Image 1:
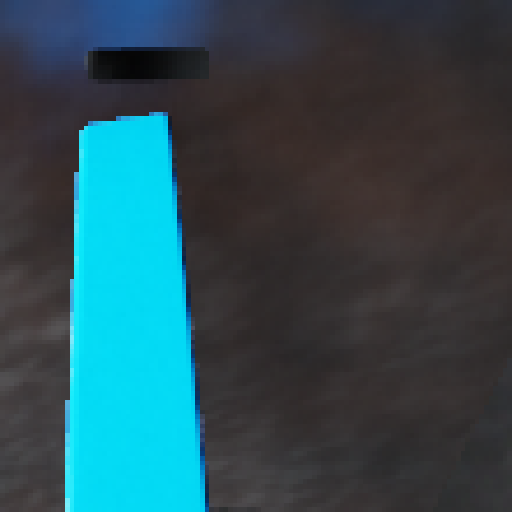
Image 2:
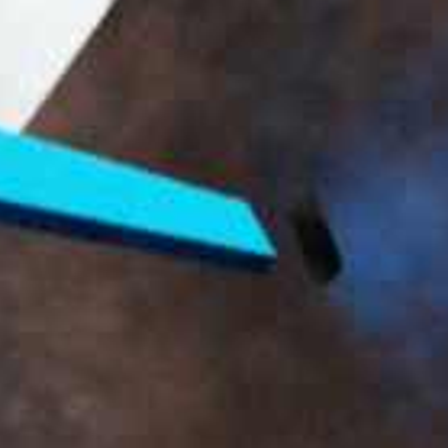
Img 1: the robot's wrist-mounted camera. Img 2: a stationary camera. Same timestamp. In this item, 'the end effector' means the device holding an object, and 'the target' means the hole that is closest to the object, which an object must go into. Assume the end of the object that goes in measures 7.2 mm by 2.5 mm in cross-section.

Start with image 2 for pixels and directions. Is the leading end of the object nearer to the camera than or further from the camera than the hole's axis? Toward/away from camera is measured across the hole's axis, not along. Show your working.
Image 2: leading end at x=259, y=240, hole at x=315, y=240
Image 1: leading end at x=126, y=124, hole at x=148, y=64
Let g be the gap along the axis, d the offset away from image 2's camera, and s the offset downward in image 2
s ≈ 1.0 mm
In image 2 it looks 4.6 mm out along the axis: 0.76 g + 0.65 d = 4.6
In image 1 it looks -1.7 mm across the axis (right is positive): -0.73 d + 0.68 s = -1.7
Solving: g = 3.3 mm, d = 3.3 mm
So: further

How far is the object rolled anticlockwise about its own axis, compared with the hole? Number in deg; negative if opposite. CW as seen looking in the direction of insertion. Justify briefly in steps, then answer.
Across its leading end, its midline runs from x=250, y=250 to x=268, y=231
Matched to the hole, that would run from x=250, y=249 to x=268, y=231
So it's rolled about 1° anticlockwise
So: 1

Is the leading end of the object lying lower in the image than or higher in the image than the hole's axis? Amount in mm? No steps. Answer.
lower, 1.0 mm

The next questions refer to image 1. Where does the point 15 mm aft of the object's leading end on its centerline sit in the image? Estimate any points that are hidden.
x=131, y=284

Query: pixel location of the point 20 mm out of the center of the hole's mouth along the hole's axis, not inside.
x=157, y=284

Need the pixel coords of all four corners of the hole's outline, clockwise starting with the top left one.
x=85, y=49, x=212, y=47, x=210, y=80, x=86, y=82

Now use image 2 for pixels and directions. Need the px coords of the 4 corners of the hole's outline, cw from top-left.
x=312, y=187, x=344, y=267, x=319, y=294, x=287, y=214

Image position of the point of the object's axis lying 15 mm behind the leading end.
x=114, y=204

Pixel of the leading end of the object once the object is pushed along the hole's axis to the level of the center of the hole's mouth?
x=290, y=247

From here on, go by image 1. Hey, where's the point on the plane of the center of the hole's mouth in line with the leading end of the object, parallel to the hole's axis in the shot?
x=125, y=90

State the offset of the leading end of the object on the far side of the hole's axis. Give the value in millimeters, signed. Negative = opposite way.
2.9
